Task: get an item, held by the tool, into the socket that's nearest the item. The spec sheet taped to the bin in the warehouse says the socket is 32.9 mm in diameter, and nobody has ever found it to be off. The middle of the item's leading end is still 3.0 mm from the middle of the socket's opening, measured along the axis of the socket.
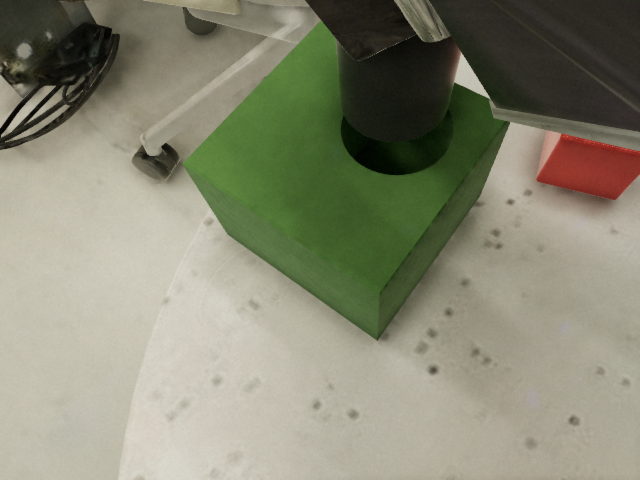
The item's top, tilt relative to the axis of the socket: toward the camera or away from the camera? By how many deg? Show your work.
If it were straight, the item would be seen about 40° from end-on
It's seen about 42° from end-on
Its top leans 42 - 40 = 2° away from the camera, so its bottom points toward the camera
Answer: 2° away
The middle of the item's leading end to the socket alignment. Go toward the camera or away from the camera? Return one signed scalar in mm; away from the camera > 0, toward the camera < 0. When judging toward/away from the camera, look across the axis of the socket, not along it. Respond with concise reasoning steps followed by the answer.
Bottom at [393, 100], socket at [396, 127]
Gap along the axis ≈ 3.0 mm
Pushed straight in, it lands at [393, 107]
Its miss has a component of 19.8 px away from the camera
Scale that way ≈ 2.72 px/mm
Offset = 19.8 / 2.72 = 7.3 mm
Answer: -7.3
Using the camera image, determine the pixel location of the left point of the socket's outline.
[340, 125]
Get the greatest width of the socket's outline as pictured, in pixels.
113
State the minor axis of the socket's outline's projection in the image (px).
91
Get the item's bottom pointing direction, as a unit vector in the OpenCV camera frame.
[0.08, 0.44, 0.90]
